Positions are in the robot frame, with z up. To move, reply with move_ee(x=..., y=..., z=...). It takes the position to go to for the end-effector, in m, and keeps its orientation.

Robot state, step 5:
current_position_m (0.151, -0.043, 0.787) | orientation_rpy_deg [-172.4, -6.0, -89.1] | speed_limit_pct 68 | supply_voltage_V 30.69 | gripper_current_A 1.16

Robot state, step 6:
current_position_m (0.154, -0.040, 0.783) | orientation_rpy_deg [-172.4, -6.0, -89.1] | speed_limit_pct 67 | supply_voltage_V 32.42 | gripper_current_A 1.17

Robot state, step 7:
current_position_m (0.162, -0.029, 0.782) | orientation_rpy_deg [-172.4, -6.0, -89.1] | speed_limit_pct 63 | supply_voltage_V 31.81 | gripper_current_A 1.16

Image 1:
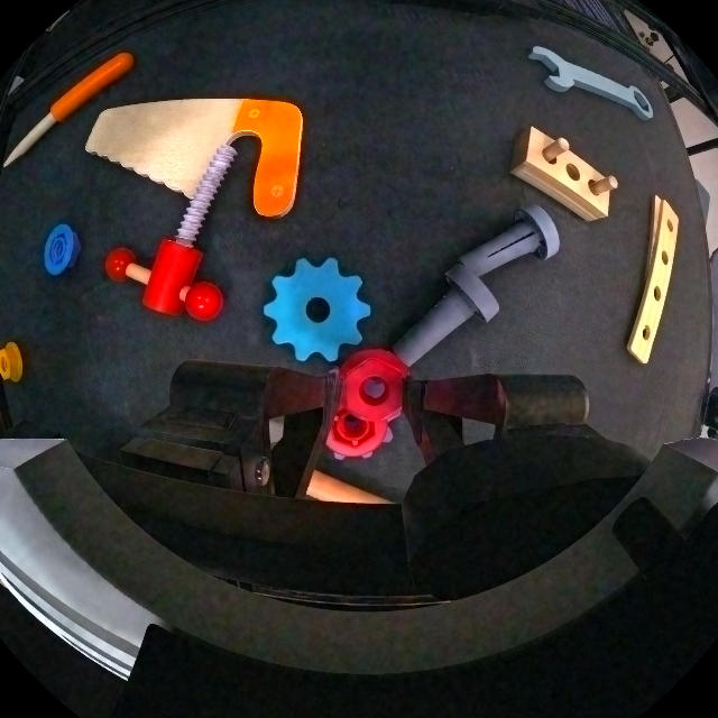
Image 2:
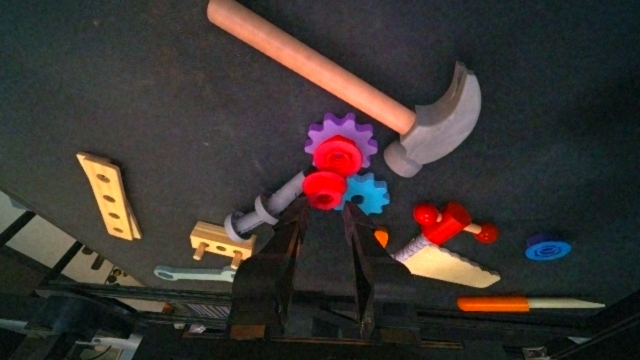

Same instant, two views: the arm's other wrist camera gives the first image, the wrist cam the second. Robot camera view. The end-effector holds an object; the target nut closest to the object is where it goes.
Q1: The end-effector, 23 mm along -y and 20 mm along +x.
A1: move_ee(x=0.182, y=-0.052, z=0.782)
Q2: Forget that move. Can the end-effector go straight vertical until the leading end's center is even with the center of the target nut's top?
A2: move_ee(x=0.162, y=-0.029, z=0.777)
